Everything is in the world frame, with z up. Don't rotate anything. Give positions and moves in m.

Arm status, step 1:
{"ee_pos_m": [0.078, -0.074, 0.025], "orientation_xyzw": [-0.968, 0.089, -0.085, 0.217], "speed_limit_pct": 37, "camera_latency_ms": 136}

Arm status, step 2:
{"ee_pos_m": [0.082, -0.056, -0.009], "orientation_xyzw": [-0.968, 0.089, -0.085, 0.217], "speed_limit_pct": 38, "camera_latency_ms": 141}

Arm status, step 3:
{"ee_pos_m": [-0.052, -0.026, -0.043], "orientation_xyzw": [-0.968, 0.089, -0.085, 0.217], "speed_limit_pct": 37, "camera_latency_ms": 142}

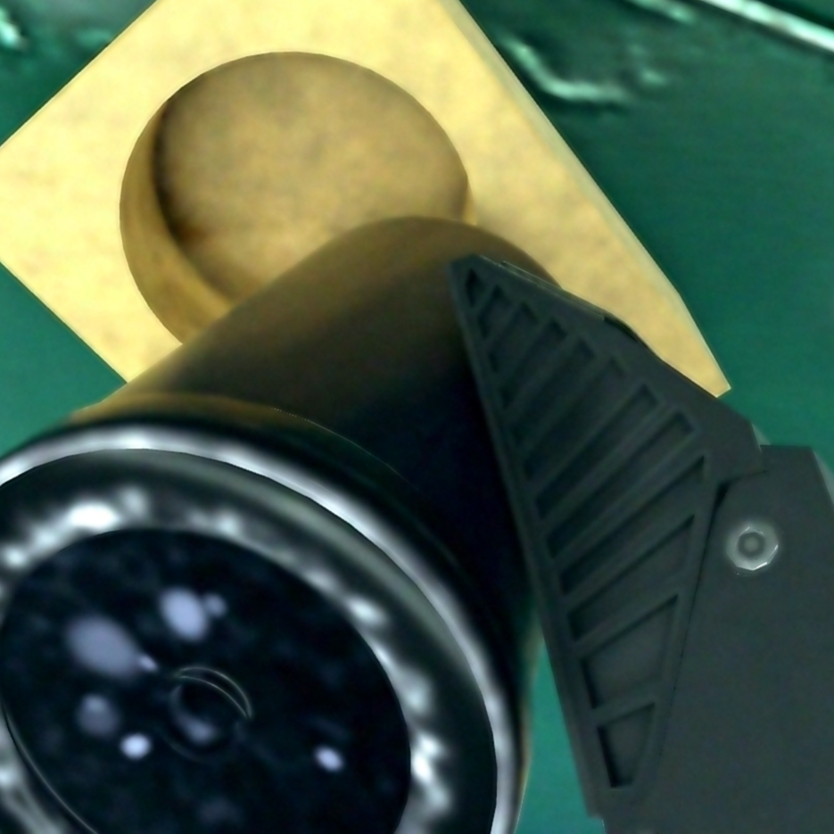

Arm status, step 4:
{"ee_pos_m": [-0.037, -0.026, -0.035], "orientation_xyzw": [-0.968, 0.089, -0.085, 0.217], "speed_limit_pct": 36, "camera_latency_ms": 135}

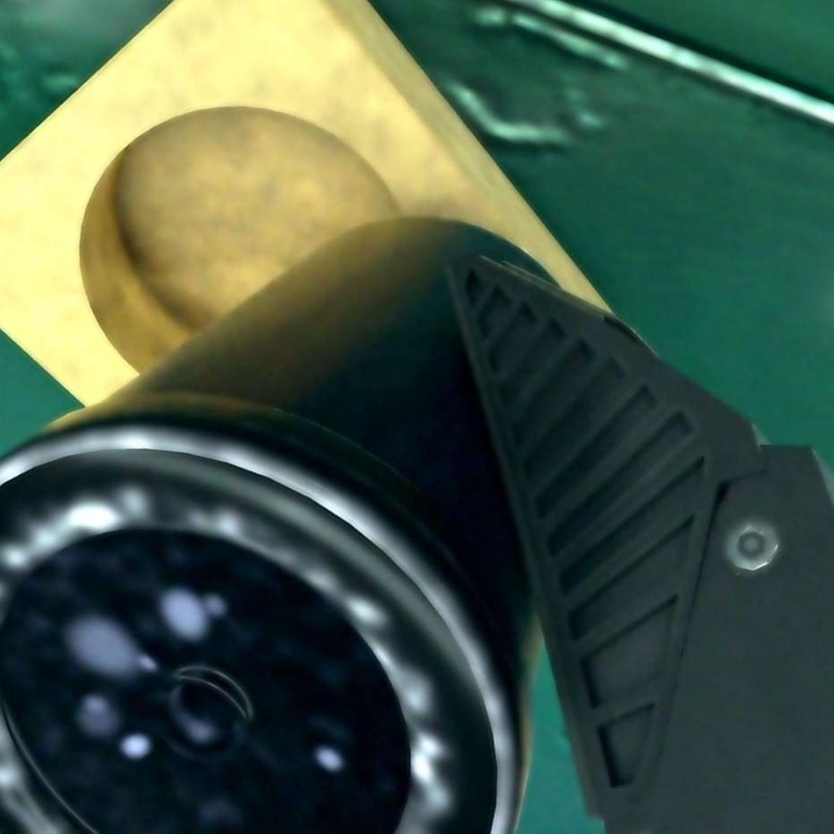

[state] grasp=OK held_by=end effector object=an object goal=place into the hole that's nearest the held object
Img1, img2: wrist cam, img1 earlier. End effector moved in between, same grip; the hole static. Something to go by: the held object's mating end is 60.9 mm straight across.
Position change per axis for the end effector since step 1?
[-0.115, 0.048, -0.060]
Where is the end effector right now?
[-0.037, -0.026, -0.035]
